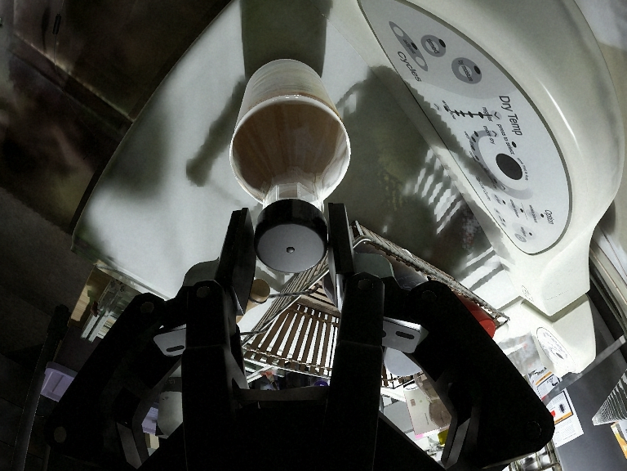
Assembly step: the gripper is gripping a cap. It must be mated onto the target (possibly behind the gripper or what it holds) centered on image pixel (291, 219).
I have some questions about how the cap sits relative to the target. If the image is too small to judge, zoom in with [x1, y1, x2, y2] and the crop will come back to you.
[250, 190, 350, 290]
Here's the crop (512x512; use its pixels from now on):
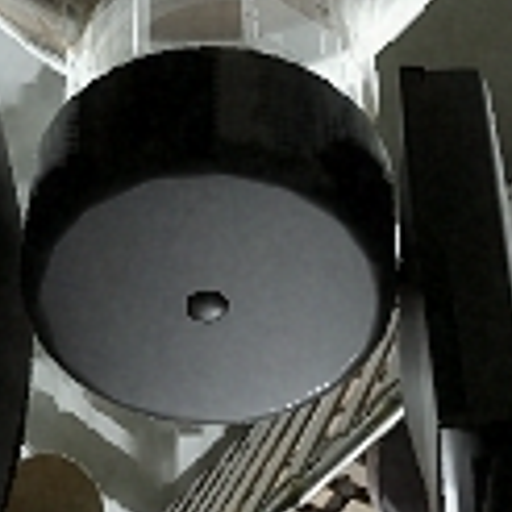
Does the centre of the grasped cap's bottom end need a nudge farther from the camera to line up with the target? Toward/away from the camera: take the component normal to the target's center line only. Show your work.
Leading end at (211, 194), target at (211, 150)
Gap along the axis ≈ 3.2 mm
Pushed straight on, it lands at (210, 169)
Its miss has a component of 19.4 px farther from the camera
Scale that way ≈ 9.27 px/mm
Offset = 19.4 / 9.27 = 2.1 mm
Final answer: No
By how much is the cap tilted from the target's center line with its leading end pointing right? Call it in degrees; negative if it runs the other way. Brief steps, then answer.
Leading end at (211, 194)
10 mm back along its center line: (205, 277)
If it were straight, that would be at (216, 278)
The difference has a component of 10.7 px left
At about 12.91 px/mm, that's 10.7 / 12.91 = 0.8 mm
Its back end leans asin(0.8 / 10) = 5° that way, so its leading end points right
Final answer: 5
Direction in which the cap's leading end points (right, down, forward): [-0.01, -0.66, 0.75]
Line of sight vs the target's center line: 39 degrees
